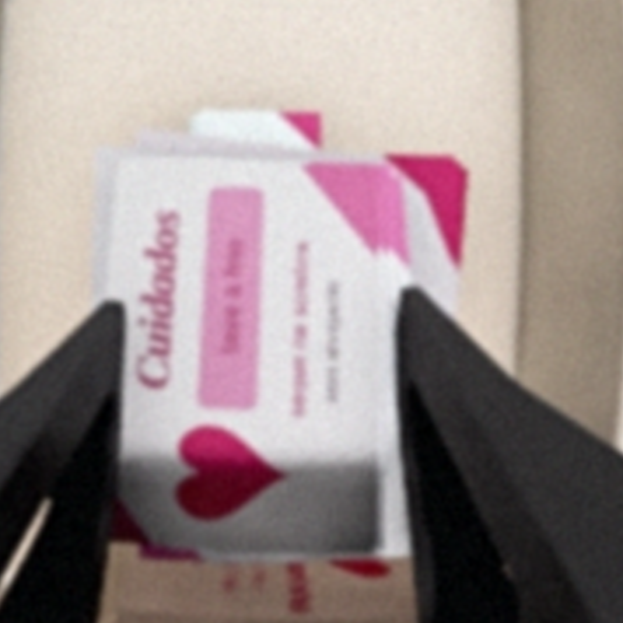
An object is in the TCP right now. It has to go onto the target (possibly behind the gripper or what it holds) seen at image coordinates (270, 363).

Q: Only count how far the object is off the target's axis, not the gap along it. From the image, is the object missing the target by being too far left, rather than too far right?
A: No

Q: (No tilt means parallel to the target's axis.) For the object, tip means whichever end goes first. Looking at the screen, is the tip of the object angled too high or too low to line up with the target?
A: Too low

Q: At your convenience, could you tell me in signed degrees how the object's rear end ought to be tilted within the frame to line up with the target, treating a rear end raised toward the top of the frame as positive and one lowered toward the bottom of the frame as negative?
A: -19°

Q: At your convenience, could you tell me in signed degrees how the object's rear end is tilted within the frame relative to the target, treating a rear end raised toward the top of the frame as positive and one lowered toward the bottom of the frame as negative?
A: +19°

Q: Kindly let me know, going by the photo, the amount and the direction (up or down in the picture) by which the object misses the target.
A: Up, 5.7 mm
